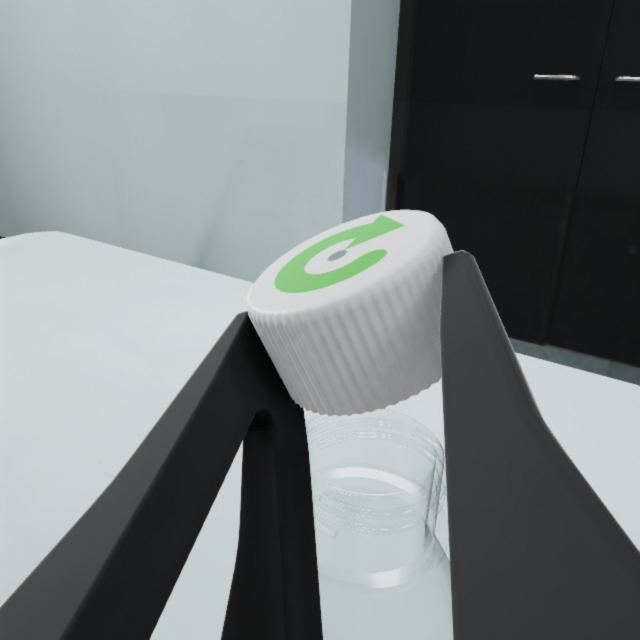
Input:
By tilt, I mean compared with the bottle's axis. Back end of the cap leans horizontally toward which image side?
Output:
Left

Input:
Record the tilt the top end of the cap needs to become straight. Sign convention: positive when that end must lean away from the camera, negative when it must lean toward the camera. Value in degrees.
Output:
6°

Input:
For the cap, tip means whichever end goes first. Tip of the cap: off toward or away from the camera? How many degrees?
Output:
Away, 6°

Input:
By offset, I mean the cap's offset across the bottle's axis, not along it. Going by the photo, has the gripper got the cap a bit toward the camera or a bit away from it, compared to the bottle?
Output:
A bit toward the camera, 3 mm.

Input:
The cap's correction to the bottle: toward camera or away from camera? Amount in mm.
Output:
Away from camera, 3 mm.

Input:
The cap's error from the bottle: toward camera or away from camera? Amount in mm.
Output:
Toward camera, 3 mm.

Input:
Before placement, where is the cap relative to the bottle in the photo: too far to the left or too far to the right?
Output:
It's too far to the right.
